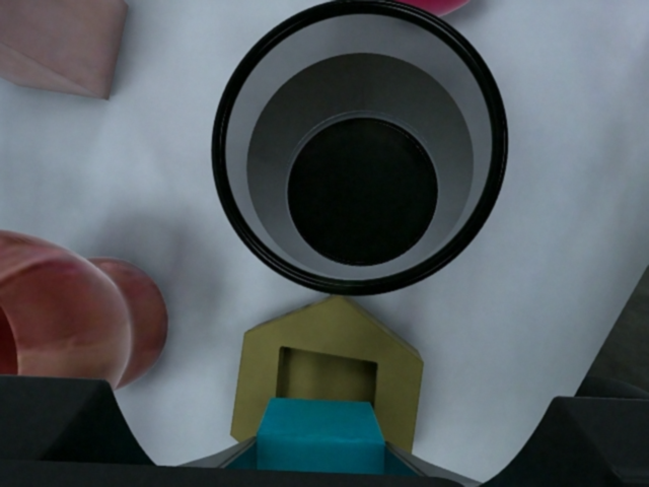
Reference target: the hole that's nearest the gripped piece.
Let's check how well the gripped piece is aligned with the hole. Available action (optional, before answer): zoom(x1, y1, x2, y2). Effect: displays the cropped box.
zoom(200, 257, 430, 487)
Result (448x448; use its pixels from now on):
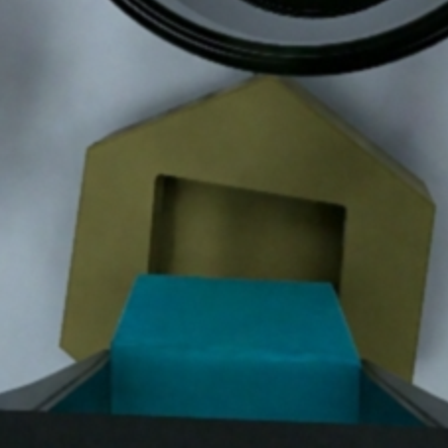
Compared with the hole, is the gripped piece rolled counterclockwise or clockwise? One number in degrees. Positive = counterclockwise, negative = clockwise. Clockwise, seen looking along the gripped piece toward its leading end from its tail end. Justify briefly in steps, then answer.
Across its leading end, its midline runs from [130, 362] to [336, 372]
Matched to the hole, that would run from [131, 354] to [335, 380]
So it's rolled about 4° counterclockwise
Answer: 4
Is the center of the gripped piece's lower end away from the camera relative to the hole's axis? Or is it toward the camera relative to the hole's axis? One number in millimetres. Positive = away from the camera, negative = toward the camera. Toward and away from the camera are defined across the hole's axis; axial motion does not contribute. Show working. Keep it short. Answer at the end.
Leading end at [233, 367], hole at [242, 278]
Gap along the axis ≈ 20.1 mm
Pushed straight in, it lands at [243, 329]
Its miss has a component of 47.7 px away from the camera
Scale that way ≈ 4.05 px/mm
Offset = 47.7 / 4.05 = 11.8 mm
Answer: 11.8
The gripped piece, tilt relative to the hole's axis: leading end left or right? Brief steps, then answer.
Leading end at [233, 367]
20 mm back along its center line: [236, 413]
If it were straight, that would be at [221, 415]
The difference has a component of 14.2 px right
At about 5.16 px/mm, that's 14.2 / 5.16 = 2.8 mm
Its tail end leans asin(2.8 / 20) = 8° that way, so its leading end points left
Answer: Left
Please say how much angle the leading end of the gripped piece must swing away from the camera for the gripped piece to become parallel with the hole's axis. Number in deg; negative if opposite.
-4
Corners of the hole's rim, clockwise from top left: [157, 173], [355, 206], [331, 387], [132, 348]
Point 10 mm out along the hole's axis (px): [237, 294]
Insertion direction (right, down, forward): [0.11, 0.03, 0.99]
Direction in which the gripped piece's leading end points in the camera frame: [-0.04, 0.05, 1.00]
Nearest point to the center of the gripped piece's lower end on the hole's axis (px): [232, 311]
